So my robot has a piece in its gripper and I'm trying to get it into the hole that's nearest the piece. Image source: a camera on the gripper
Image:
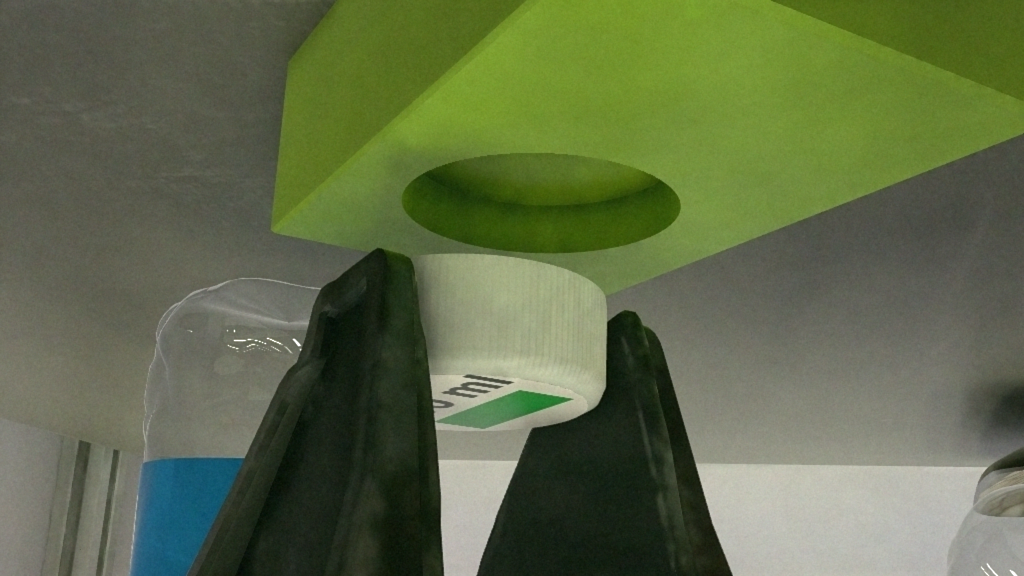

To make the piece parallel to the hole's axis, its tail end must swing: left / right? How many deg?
left, 1°

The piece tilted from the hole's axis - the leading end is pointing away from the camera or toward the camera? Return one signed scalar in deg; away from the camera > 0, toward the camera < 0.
3

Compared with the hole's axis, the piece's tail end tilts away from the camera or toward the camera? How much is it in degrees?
toward, 3°

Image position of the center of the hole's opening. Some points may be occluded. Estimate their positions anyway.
[540, 209]

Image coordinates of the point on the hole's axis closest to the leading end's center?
[537, 320]

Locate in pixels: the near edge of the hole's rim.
[547, 153]

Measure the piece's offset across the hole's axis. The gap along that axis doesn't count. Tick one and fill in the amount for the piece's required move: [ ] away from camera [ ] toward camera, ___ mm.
Away from camera, 6.8 mm

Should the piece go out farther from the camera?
Yes

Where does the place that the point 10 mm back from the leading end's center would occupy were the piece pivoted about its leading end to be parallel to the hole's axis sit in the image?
[463, 386]

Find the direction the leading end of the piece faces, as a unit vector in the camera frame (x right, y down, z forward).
[0.01, -0.94, 0.33]

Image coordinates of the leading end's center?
[467, 303]

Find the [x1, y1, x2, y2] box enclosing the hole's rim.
[402, 152, 679, 253]

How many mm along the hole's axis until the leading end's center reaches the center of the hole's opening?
14.8 mm

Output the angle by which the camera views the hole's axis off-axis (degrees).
69°

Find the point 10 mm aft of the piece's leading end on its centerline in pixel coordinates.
[465, 385]

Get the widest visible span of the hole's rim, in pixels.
277 px

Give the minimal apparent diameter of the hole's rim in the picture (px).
100 px
